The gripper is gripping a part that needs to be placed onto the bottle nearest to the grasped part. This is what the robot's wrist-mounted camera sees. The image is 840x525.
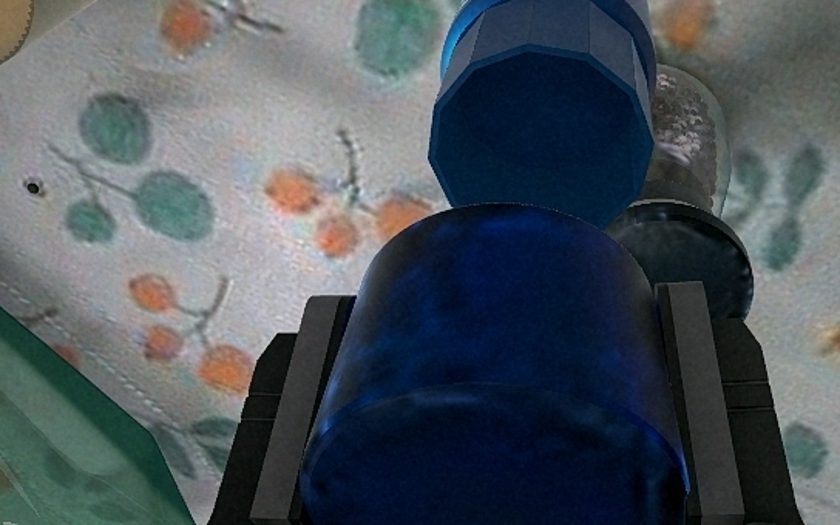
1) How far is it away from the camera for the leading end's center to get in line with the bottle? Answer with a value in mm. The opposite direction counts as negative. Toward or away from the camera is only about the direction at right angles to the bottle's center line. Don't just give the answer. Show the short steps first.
Leading end at (505, 317), bottle at (539, 151)
Gap along the axis ≈ 36.5 mm
Pushed straight on, it lands at (521, 199)
Its miss has a component of 49.4 px away from the camera
Scale that way ≈ 4.71 px/mm
Offset = 49.4 / 4.71 = 10.5 mm
Answer: -10.5

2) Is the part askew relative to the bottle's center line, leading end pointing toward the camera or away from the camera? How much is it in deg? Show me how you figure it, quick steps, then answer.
If it were straight, the part would be seen about 38° from end-on
It's seen about 45° from end-on
Its tail end leans 45 - 38 = 7° away from the camera, so its leading end points toward the camera
Answer: 7 degrees toward
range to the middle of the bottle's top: 16.8 cm
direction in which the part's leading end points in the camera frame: [0.06, -0.63, 0.78]
